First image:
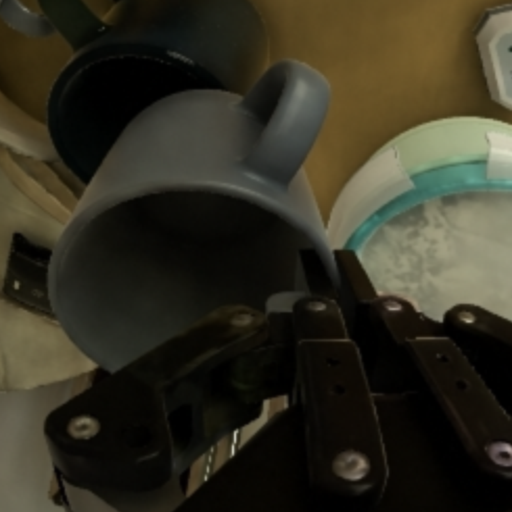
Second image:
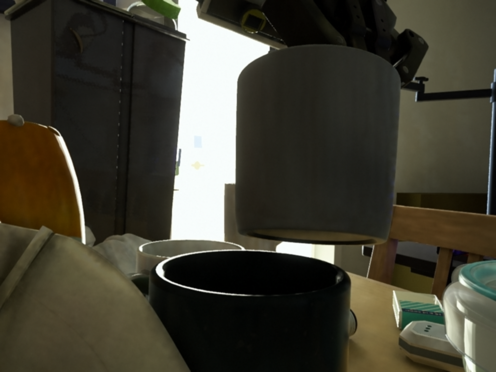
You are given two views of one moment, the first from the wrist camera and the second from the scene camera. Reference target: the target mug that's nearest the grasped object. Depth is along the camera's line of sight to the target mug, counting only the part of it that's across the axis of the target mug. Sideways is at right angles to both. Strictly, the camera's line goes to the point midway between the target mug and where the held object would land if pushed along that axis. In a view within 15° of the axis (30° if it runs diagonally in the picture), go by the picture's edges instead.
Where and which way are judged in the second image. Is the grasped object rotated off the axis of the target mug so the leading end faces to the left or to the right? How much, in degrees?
left, 1°
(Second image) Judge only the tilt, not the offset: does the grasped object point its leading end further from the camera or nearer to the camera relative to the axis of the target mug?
nearer
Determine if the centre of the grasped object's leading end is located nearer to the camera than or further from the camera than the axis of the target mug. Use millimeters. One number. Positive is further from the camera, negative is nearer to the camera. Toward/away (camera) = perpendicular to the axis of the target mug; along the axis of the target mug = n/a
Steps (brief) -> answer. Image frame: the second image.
The second image: leading end at (310, 238), target mug at (250, 268)
The first image: leading end at (206, 170), target mug at (141, 139)
Let g be the gap along the axis, d the offset away from the second image's camera, and s the offset to the right in the second image
s ≈ 29.2 mm
In the second image it looks 16.0 mm out along the axis: 0.97 g + 0.23 d - 0.02 s = 16.0
In the first image it looks 0.5 mm out along the axis: 0.66 g - 0.74 d + 0.08 s = 0.5
Solving: g = 13.6 mm, d = 14.6 mm
Answer: 14.6
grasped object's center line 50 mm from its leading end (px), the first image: (199, 241)
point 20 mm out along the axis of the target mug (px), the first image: (127, 167)
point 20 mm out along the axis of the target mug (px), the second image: (251, 227)
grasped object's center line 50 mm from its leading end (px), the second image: (313, 145)
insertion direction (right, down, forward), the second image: [-0.03, 1.00, 0.03]
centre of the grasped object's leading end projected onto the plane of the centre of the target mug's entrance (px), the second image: (309, 264)
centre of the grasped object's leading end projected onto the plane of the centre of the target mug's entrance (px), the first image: (212, 151)
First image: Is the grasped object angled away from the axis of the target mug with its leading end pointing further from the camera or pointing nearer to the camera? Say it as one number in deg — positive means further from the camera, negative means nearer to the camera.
14
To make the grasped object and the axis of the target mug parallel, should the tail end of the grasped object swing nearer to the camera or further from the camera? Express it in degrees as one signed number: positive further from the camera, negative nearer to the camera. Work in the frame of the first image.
14
